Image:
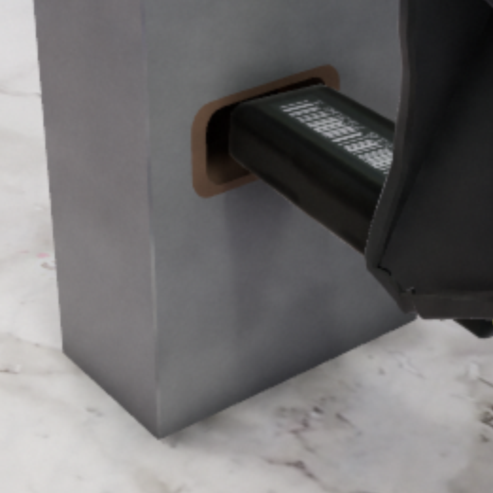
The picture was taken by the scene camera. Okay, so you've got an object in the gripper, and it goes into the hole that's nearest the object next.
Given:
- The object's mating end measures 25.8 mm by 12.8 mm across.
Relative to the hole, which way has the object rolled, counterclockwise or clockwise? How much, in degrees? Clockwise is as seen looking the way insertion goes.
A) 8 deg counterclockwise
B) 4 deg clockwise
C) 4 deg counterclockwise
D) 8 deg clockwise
B

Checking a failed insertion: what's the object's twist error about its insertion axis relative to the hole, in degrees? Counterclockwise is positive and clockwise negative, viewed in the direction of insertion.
-4°

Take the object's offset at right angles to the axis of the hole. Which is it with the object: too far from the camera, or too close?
Too close to the camera, 1.7 mm.

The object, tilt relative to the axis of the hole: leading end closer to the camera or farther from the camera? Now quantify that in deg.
1 deg farther

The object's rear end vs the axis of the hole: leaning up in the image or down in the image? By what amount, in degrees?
1 deg down

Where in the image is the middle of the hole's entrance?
(267, 130)

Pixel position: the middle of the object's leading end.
(275, 118)

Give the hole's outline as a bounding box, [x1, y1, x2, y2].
[205, 72, 327, 190]

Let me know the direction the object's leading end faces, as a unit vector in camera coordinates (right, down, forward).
[-0.61, -0.46, 0.65]

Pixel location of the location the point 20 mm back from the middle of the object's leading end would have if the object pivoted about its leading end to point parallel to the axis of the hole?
(339, 157)

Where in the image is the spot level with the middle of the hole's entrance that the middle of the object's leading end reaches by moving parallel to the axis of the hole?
(270, 114)
